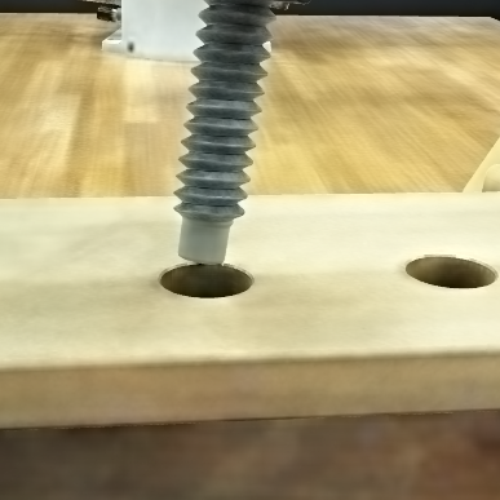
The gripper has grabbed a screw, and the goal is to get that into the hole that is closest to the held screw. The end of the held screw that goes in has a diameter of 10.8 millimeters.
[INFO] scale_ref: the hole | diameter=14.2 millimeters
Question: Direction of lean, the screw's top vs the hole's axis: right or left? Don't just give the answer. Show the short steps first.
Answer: Bottom at [200, 259]
30 mm back along its center line: [232, 48]
If it were straight, that would be at [202, 47]
The difference has a component of 30.7 px right
At about 7.22 px/mm, that's 30.7 / 7.22 = 4.3 mm
Its top leans asin(4.3 / 30) = 8° that way, so its bottom points left
Answer: right
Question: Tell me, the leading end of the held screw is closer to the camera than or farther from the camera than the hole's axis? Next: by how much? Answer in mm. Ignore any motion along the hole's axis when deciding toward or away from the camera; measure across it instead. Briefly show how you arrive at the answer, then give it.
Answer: Bottom at [200, 259], hole at [206, 279]
Gap along the axis ≈ 3.7 mm
Pushed straight in, it lands at [200, 282]
Its miss has a component of 3.7 px closer to the camera
Scale that way ≈ 2.45 px/mm
Offset = 3.7 / 2.45 = 1.5 mm
Answer: closer, 1.5 mm
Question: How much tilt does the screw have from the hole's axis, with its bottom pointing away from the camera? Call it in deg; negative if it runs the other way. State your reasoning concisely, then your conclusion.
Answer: If it were straight, the screw would be seen about 69° from end-on
It's seen about 81° from end-on
Its top leans 81 - 69 = 12° farther from the camera, so its bottom points closer to the camera
Answer: -12
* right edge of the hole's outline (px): [252, 279]
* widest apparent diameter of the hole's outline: 91 px
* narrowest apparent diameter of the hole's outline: 35 px
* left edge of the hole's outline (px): [160, 278]
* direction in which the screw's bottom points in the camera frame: [-0.16, 0.92, 0.37]
